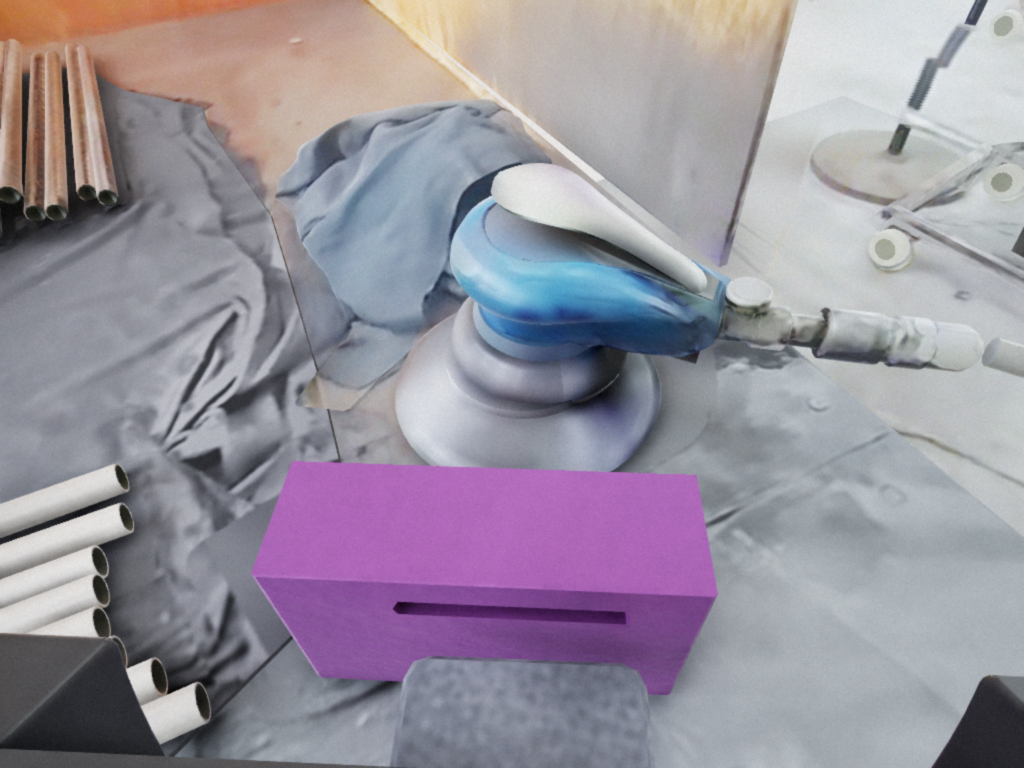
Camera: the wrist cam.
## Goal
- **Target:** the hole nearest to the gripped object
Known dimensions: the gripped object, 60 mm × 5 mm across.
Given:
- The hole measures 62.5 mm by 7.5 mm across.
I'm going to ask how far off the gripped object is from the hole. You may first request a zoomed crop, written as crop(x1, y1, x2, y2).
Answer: crop(290, 208, 850, 768)
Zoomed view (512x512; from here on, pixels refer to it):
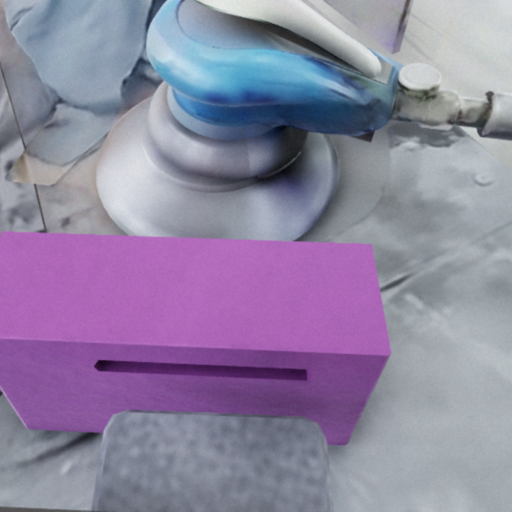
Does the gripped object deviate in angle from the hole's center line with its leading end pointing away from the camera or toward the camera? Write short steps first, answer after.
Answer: Leading end at (214, 412)
20 mm back along its center line: (212, 492)
If it were straight, that would be at (211, 493)
The difference has a component of 0.6 px toward the camera
At about 1.1 px/mm, that's 0.6 / 1.1 = 0.5 mm
Its tail end leans asin(0.5 / 20) = 1° that way, so its leading end points away from the camera
Answer: Away
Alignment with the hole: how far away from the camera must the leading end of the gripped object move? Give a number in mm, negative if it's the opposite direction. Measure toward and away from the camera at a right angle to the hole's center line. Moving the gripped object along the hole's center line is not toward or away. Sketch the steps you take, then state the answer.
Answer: Leading end at (214, 412), hole at (201, 370)
Gap along the axis ≈ 10.2 mm
Pushed straight in, it lands at (216, 376)
Its miss has a component of 5.3 px away from the camera
Scale that way ≈ 1.49 px/mm
Offset = 5.3 / 1.49 = 3.6 mm
Answer: -3.6
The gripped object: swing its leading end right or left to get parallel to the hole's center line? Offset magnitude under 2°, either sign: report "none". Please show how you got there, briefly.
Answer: Leading end at (214, 412)
20 mm back along its center line: (212, 492)
If it were straight, that would be at (211, 493)
The difference has a component of 1.0 px right
At about 3.97 px/mm, that's 1.0 / 3.97 = 0.3 mm
Its tail end leans asin(0.3 / 20) = 1° that way, so its leading end points left
Answer: none
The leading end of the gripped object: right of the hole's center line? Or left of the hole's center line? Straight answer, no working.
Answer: Right
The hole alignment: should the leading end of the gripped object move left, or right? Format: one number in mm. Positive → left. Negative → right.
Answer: 4.2
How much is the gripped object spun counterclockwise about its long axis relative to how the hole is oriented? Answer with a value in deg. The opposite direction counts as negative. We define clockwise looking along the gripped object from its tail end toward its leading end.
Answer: 0
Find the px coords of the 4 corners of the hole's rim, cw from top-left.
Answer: (91, 359), (313, 369), (309, 380), (95, 371)
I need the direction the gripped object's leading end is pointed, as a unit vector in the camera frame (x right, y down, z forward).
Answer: [0.04, -0.70, 0.71]
